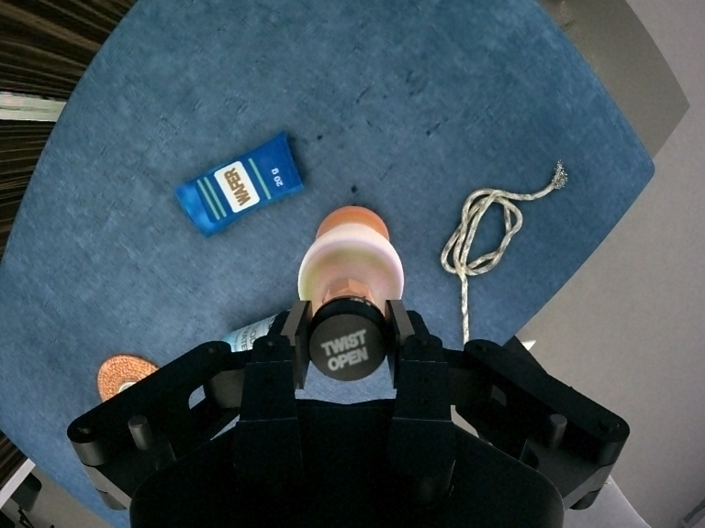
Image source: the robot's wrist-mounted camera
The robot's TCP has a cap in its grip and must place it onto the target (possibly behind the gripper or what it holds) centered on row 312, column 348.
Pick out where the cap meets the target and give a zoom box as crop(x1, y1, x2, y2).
crop(300, 240, 430, 370)
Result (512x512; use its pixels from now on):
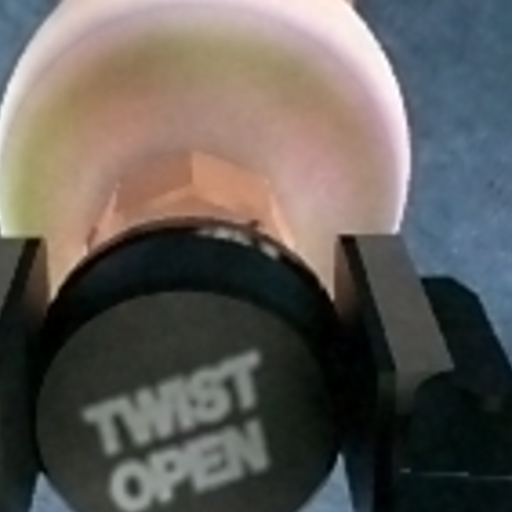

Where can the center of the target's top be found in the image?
(192, 285)

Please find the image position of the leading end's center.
(192, 359)

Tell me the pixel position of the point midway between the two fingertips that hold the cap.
(191, 340)

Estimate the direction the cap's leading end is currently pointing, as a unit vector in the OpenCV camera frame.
[0.00, -0.23, 0.97]

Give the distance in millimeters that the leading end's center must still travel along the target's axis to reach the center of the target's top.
26.9 mm

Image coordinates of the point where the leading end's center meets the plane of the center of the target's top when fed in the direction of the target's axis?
(193, 263)

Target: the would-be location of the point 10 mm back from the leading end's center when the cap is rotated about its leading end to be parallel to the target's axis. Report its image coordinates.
(191, 403)

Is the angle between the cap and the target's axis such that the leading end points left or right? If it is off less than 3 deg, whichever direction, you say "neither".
neither

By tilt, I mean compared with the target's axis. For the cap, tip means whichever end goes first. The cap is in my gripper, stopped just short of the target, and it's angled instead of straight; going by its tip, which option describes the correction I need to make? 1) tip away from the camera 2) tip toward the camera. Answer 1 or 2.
2

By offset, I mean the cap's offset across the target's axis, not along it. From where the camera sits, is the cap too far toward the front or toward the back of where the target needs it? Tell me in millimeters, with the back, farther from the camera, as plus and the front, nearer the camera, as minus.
-3.0 mm

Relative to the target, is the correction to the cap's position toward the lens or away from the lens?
Away from the lens

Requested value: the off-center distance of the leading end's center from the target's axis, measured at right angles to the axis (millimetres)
3.0
